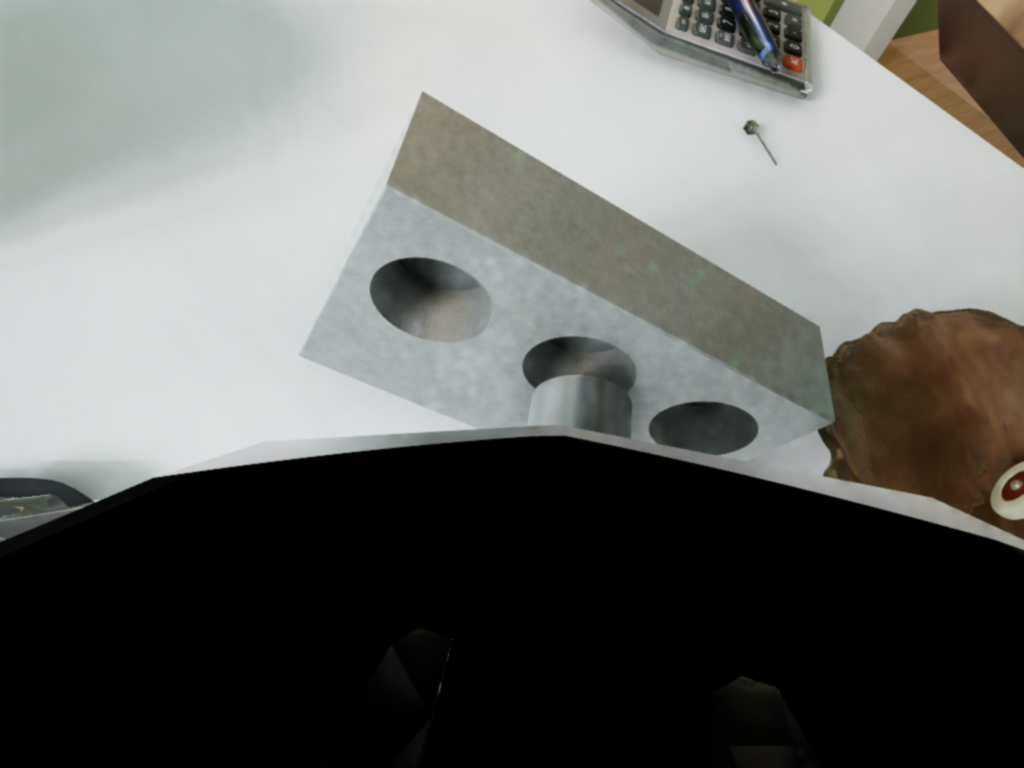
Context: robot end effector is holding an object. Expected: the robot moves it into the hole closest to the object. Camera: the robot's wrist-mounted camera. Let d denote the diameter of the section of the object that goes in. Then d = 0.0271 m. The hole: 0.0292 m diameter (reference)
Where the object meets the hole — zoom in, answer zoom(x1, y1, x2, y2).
zoom(510, 290, 700, 480)
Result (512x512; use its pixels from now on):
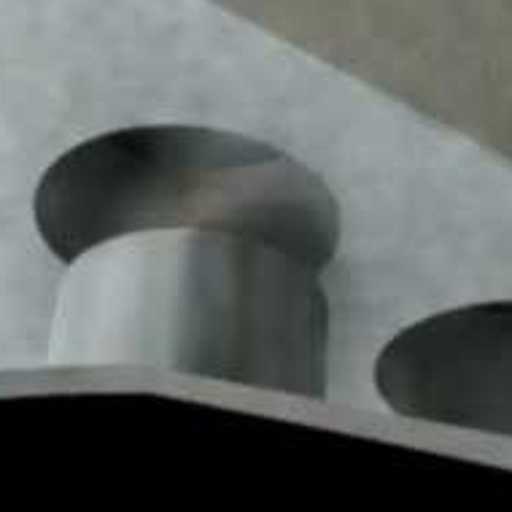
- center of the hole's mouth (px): (185, 222)
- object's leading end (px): (193, 300)
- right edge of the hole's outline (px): (340, 237)
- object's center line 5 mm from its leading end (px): (189, 343)
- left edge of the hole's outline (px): (33, 207)
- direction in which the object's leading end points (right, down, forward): [0.15, -0.83, 0.53]
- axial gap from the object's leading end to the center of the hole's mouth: 1.8 mm
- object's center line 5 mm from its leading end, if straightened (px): (189, 342)
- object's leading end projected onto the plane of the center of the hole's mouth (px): (195, 285)
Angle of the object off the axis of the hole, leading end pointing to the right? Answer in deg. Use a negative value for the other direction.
1
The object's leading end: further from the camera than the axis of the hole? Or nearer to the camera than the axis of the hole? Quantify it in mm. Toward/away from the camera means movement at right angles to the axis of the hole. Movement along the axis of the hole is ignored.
10.6 mm further
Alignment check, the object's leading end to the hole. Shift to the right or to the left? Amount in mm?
1.6 mm left
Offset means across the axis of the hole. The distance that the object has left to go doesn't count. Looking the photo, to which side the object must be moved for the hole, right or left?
Left
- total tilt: 2°
